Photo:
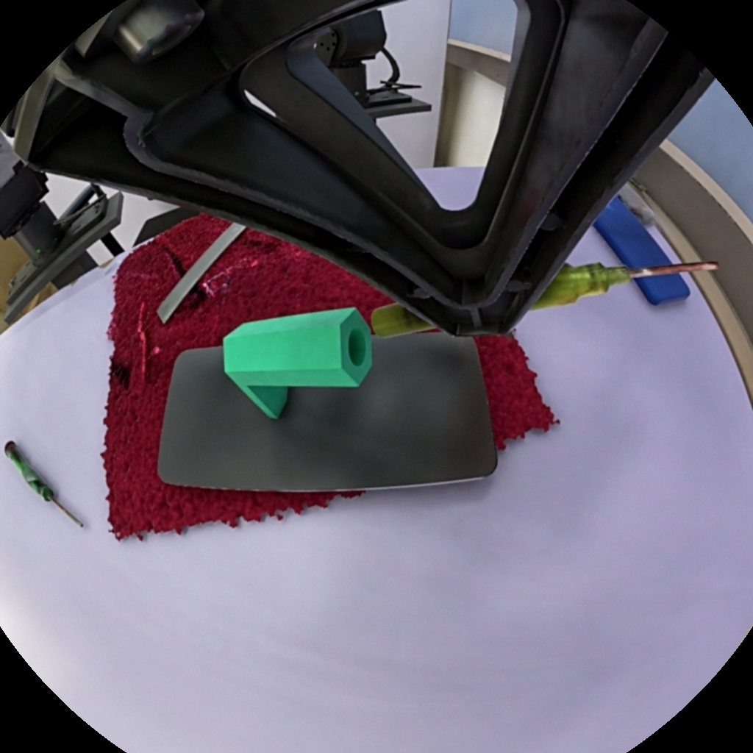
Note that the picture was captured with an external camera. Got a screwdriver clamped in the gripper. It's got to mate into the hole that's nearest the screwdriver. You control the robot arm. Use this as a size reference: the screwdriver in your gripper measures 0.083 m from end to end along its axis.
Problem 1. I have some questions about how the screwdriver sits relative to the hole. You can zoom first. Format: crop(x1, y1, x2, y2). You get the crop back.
crop(310, 260, 460, 410)
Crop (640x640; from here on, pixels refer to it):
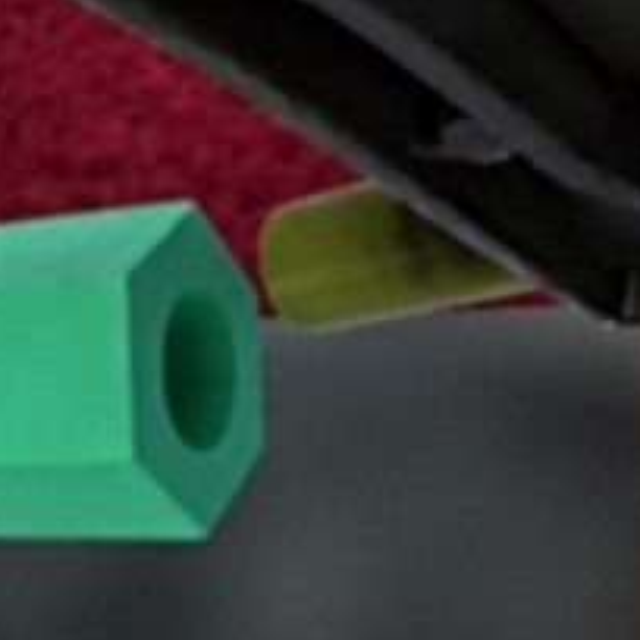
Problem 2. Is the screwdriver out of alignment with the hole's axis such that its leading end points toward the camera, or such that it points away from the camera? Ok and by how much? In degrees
Away, 11.8°
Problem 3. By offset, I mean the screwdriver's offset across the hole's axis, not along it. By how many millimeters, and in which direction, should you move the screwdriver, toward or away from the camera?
1.3 mm toward the camera
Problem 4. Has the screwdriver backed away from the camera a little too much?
Yes
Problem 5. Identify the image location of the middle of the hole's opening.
(200, 368)
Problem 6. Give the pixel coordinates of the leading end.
(295, 270)
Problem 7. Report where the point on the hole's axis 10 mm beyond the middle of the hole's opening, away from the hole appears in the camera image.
(353, 361)
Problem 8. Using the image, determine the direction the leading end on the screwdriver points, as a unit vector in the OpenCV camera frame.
[-0.80, 0.11, 0.58]
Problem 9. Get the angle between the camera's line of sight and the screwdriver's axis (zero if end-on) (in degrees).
56.6°
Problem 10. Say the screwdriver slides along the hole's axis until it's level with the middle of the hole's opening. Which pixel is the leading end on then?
(203, 277)
